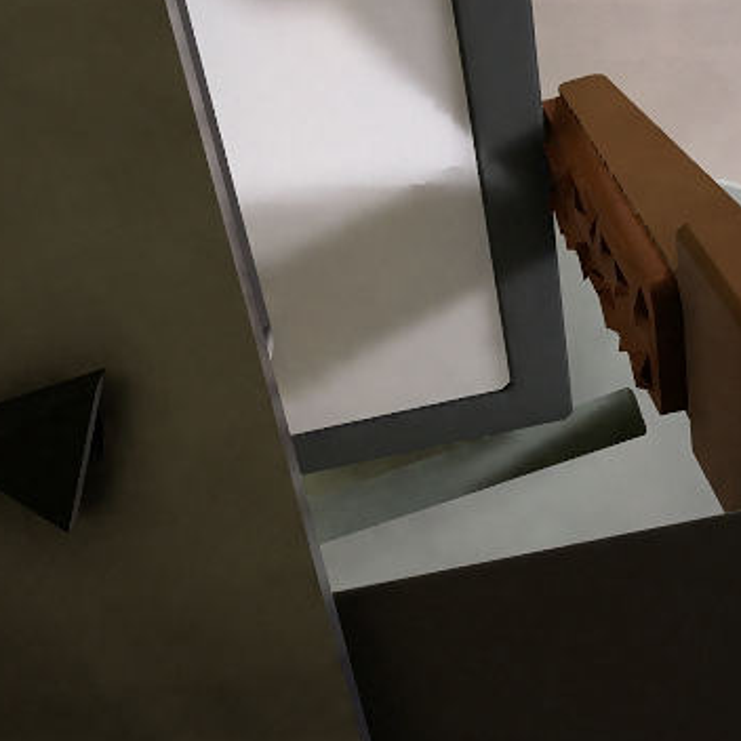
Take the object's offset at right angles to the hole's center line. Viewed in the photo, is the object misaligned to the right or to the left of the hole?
Left
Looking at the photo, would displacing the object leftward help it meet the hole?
No
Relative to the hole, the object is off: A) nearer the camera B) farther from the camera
B
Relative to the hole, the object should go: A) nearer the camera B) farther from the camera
A
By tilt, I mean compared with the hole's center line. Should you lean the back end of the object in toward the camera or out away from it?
away
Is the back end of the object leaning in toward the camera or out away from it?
toward
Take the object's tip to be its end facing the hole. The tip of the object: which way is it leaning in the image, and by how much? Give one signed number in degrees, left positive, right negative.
10°
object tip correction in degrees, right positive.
10
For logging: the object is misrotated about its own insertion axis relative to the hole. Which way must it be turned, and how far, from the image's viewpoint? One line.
clockwise 3 degrees
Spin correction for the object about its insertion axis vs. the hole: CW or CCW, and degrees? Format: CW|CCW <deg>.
CW 3
